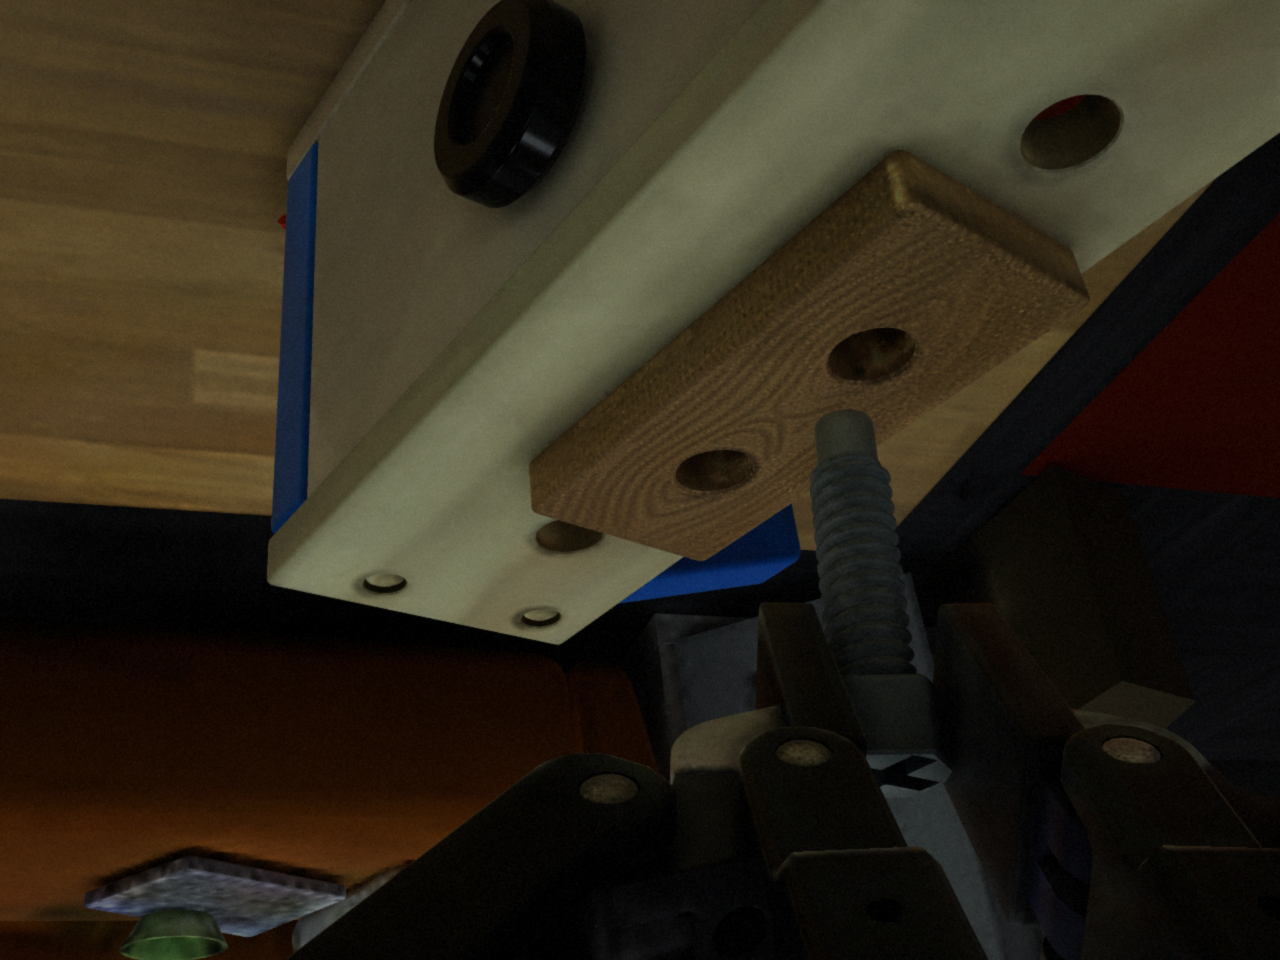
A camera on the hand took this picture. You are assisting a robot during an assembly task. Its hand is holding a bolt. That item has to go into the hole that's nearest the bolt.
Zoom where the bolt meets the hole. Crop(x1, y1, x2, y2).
crop(660, 210, 1070, 620)
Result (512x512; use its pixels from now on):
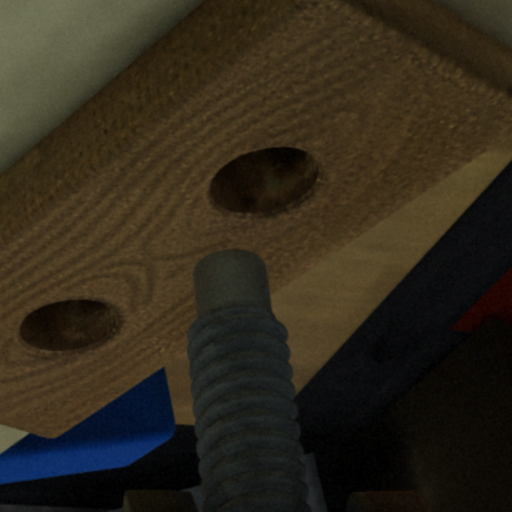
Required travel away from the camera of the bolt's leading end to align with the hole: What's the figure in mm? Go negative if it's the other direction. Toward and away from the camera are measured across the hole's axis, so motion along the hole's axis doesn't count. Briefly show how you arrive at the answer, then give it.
Leading end at [228, 267], hole at [265, 183]
Gap along the axis ≈ 13.2 mm
Pushed straight in, it lands at [207, 176]
Its miss has a component of 21.0 px toward the camera
Scale that way ≈ 4.84 px/mm
Offset = 21.0 / 4.84 = 4.3 mm
Final answer: 4.3
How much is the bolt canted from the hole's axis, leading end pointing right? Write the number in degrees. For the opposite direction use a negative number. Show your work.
Leading end at [228, 267]
30 mm back along its center line: [255, 503]
If it were straight, that would be at [282, 501]
The difference has a component of 26.5 px left
At about 9.62 px/mm, that's 26.5 / 9.62 = 2.8 mm
Its rear end leans asin(2.8 / 30) = 5° that way, so its leading end points right
Final answer: 5
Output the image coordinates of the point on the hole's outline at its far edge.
[271, 213]
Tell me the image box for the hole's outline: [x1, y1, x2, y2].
[210, 149, 319, 216]
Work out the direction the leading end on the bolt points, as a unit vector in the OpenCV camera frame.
[-0.01, -0.85, 0.53]
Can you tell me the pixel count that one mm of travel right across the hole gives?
8.4
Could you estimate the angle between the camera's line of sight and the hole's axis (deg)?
55°
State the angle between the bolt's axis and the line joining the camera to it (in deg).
56°
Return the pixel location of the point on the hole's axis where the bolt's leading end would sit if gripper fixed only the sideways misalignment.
[288, 273]
